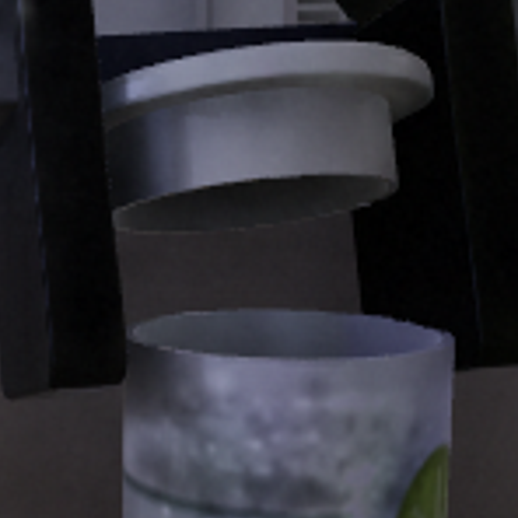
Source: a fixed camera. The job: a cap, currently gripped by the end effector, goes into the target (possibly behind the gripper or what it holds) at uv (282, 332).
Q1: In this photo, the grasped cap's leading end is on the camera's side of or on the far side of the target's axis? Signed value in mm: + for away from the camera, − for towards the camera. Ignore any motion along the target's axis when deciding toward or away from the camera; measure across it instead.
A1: 3.3
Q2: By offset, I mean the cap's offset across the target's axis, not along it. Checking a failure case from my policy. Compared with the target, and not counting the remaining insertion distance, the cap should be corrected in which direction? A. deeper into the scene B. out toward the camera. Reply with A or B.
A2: B
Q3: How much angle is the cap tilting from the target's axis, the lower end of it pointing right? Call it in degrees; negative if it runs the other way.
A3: 7
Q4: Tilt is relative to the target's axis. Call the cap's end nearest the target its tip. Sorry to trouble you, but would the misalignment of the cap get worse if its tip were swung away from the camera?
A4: No
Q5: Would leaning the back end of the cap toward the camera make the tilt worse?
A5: No
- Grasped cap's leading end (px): (246, 206)
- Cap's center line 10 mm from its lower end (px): (235, 107)
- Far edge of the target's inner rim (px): (280, 311)
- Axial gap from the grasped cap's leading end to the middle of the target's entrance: 11.8 mm
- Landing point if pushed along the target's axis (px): (244, 326)
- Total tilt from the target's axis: 15 deg
